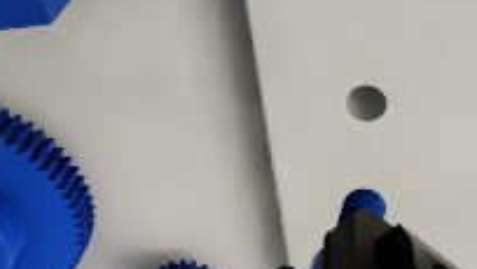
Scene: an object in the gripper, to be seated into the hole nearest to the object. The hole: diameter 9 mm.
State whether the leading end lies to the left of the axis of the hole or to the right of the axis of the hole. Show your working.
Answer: Leading end at [364, 205], hole at [365, 103]
Gap along the axis ≈ 32.8 mm
Pushed straight in, it lands at [371, 112]
Its miss has a component of 5.7 px to the right
Scale that way ≈ 4.55 px/mm
Offset = 5.7 / 4.55 = 1.3 mm
So: right
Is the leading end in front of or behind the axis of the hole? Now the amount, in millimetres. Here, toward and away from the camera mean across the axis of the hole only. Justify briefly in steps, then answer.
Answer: Leading end at [364, 205], hole at [365, 103]
Gap along the axis ≈ 32.8 mm
Pushed straight in, it lands at [371, 112]
Its miss has a component of 8.3 px away from the viewer
Scale that way ≈ 3.89 px/mm
Offset = 8.3 / 3.89 = 2.1 mm
So: behind, 2.1 mm
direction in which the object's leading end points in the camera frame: [0.11, -0.52, 0.85]
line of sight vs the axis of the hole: 31°
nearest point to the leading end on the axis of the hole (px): [358, 196]
